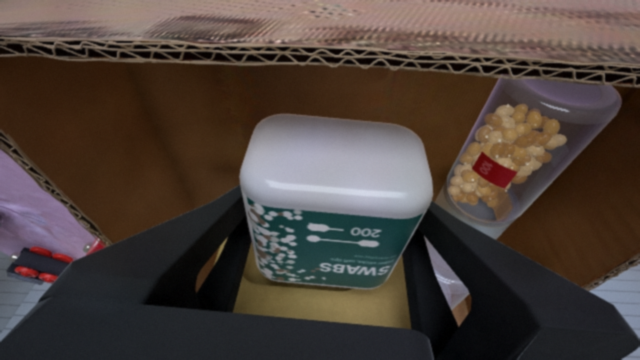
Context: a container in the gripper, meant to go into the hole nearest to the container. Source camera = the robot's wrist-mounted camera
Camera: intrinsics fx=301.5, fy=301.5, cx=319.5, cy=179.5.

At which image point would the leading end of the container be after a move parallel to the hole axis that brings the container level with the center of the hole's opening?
(323, 255)

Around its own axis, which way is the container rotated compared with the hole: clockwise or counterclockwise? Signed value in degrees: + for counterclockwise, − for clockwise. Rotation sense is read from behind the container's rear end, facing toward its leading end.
1

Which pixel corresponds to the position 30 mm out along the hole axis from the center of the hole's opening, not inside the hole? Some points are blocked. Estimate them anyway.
(301, 216)

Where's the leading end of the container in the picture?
(324, 244)

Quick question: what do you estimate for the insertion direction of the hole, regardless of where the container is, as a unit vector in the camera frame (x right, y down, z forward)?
[-0.01, 0.65, 0.76]

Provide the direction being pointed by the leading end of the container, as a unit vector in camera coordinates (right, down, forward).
[-0.07, 0.66, 0.75]

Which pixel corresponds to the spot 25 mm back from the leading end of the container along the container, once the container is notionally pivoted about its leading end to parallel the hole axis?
(325, 215)

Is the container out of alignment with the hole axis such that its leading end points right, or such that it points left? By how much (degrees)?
3 deg left

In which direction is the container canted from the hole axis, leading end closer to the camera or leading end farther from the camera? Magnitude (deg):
1 deg closer

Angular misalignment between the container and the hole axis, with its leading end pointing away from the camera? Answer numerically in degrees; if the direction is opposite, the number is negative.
-1

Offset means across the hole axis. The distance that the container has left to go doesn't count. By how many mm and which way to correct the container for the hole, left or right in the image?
10.3 mm left

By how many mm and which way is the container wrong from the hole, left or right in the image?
10.3 mm right

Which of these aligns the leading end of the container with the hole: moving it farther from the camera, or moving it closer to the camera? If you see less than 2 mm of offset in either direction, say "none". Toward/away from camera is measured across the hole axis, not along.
Farther

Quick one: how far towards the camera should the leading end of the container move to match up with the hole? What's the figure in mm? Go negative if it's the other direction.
-4.0

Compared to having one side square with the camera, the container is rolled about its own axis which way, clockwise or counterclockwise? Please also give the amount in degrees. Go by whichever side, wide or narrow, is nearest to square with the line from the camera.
5 deg counterclockwise

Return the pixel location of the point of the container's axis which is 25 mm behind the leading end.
(328, 214)
